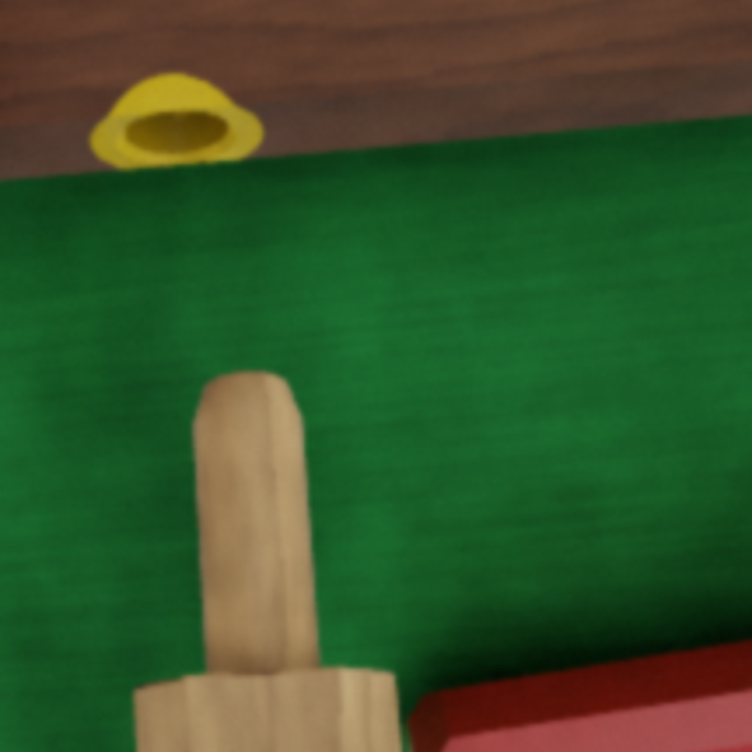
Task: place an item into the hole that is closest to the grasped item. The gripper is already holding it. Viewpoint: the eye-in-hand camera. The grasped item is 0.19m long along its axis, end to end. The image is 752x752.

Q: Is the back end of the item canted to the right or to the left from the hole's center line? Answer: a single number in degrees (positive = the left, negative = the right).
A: 0.0
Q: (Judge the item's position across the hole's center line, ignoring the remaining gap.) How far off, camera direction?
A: 4 mm too close to the camera.
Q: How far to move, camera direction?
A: 4 mm away from the camera.
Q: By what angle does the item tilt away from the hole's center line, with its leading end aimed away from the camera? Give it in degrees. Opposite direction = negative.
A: 3.7
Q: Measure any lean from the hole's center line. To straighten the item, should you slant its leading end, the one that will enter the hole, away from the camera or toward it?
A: toward
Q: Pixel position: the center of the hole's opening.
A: (176, 137)
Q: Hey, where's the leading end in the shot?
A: (245, 383)
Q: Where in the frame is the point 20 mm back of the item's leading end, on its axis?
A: (262, 652)
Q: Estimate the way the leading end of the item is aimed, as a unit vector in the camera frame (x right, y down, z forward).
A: [-0.05, -0.96, 0.27]
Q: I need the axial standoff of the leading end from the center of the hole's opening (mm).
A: 22 mm
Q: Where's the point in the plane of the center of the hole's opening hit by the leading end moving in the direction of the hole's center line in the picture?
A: (228, 110)
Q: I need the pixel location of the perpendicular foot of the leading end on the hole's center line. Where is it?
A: (190, 400)
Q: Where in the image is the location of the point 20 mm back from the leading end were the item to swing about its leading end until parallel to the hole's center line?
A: (261, 653)
